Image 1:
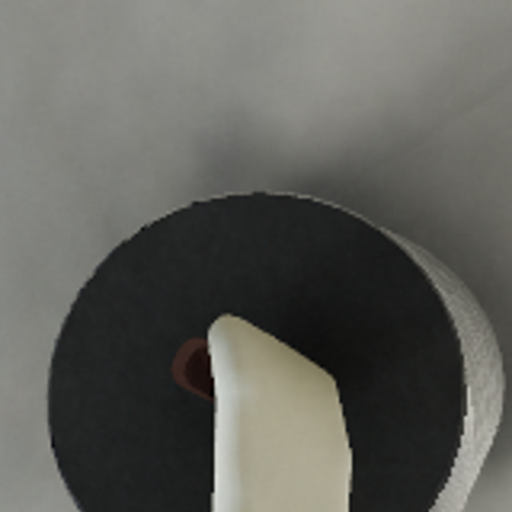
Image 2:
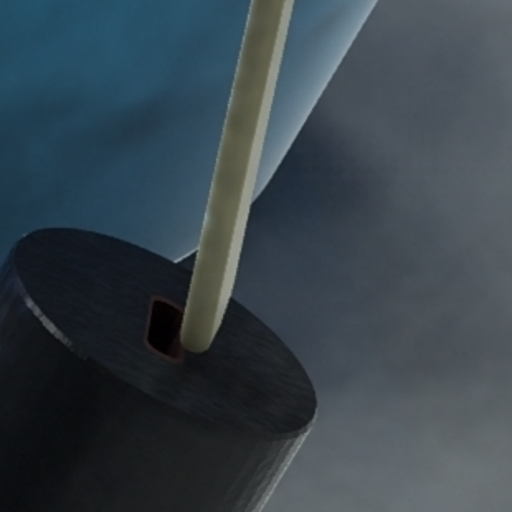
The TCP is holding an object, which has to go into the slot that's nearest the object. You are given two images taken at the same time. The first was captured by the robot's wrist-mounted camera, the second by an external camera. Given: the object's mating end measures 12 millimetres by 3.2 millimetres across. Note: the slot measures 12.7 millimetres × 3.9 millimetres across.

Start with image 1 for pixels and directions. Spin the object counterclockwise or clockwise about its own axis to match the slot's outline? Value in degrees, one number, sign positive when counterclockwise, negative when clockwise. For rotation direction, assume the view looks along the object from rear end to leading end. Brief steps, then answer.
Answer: Across its leading end, its midline runs from (260, 370) to (280, 339)
Matched to the slot, that would run from (262, 371) to (279, 338)
So it's rolled about 6° clockwise
=> 6

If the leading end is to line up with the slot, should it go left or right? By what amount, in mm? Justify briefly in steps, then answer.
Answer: Leading end at (270, 355), slot at (253, 392)
Gap along the axis ≈ 1.7 mm
Pushed straight in, it lands at (272, 359)
Its miss has a component of 20.0 px right
Scale that way ≈ 11.68 px/mm
Offset = 20.0 / 11.68 = 1.7 mm
=> 1.7 mm left

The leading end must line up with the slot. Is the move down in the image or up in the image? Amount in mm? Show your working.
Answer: Leading end at (270, 355), slot at (253, 392)
Gap along the axis ≈ 1.7 mm
Pushed straight in, it lands at (272, 359)
Its miss has a component of 31.9 px up in the image
Scale that way ≈ 11.41 px/mm
Offset = 31.9 / 11.41 = 2.8 mm
=> 2.8 mm down

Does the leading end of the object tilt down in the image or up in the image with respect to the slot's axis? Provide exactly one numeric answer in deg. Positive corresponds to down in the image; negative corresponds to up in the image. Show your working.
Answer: Leading end at (270, 355)
30 mm back along its center line: (292, 432)
If it were straight, that would be at (229, 264)
The difference has a component of 161.2 px down in the image
At about 13.01 px/mm, that's 161.2 / 13.01 = 12.4 mm
Its rear end leans asin(12.4 / 30) = 24° that way, so its leading end points up in the image
=> -24

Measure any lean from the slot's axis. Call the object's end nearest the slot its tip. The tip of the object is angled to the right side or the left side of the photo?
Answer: It is angled to the left side.

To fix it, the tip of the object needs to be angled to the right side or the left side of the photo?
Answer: It needs to be angled to the right side.
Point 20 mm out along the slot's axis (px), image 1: (225, 337)
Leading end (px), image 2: (202, 331)
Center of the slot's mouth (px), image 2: (166, 329)
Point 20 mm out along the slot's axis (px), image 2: (259, 172)
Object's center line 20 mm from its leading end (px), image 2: (232, 187)
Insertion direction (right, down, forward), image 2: [-0.50, 0.79, 0.35]
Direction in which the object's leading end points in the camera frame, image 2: [-0.19, 0.72, 0.67]
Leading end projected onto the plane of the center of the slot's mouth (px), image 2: (194, 344)

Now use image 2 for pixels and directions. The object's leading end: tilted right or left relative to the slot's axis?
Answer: Right

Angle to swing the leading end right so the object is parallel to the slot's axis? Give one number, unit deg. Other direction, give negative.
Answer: -14

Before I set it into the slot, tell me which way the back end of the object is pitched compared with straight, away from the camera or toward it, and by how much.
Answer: Toward the camera by 22°
